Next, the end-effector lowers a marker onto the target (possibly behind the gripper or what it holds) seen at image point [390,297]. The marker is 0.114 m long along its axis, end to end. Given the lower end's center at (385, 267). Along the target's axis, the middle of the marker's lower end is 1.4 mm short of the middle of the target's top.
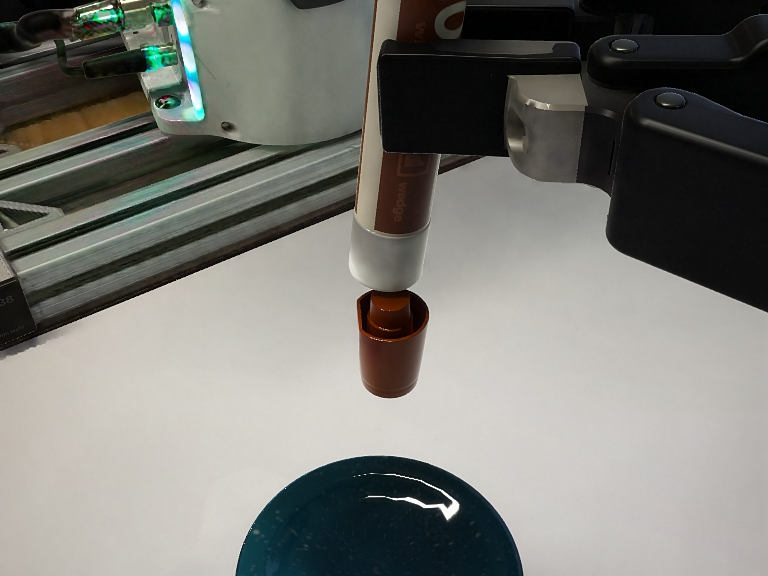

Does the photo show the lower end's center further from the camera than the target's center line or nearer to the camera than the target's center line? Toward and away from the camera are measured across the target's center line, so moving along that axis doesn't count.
further
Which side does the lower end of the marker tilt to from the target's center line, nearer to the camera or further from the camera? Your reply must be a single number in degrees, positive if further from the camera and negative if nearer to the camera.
-1
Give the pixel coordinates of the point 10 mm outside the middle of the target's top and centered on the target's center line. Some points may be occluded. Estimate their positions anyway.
(390, 265)
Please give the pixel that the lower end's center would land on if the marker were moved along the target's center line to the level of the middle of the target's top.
(385, 271)
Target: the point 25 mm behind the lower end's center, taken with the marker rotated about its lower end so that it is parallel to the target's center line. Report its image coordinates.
(385, 183)
